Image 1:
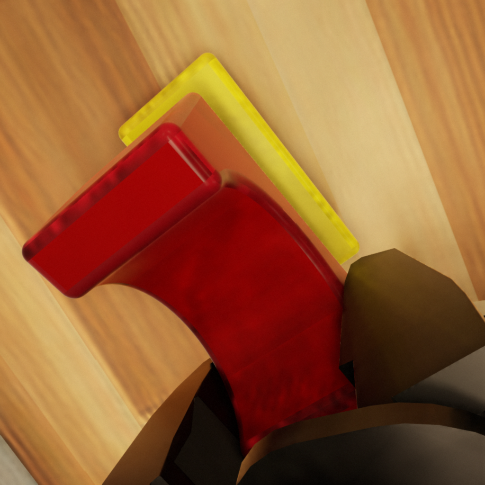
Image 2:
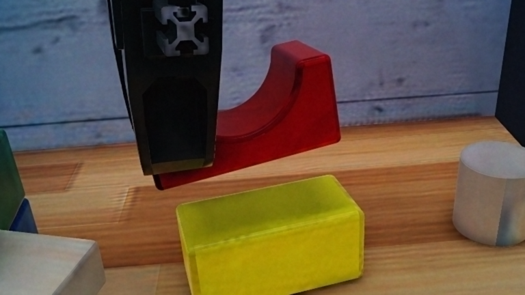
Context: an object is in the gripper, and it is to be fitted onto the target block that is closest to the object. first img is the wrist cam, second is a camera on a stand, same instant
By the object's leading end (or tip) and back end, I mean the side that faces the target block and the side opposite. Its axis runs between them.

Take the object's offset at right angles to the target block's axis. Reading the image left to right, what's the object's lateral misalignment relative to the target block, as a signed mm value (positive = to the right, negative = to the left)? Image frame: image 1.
-0.7 mm

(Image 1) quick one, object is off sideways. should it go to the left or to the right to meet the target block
to the right

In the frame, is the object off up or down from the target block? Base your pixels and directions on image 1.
down

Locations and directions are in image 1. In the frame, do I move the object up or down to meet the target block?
up

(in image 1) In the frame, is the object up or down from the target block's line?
It's down from the line in the frame.

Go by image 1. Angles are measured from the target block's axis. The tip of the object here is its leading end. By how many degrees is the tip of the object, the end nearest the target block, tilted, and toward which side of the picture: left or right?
1.6° to the right

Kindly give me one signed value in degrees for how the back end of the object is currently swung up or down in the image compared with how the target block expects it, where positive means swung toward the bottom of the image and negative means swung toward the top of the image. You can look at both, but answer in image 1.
+7.6°
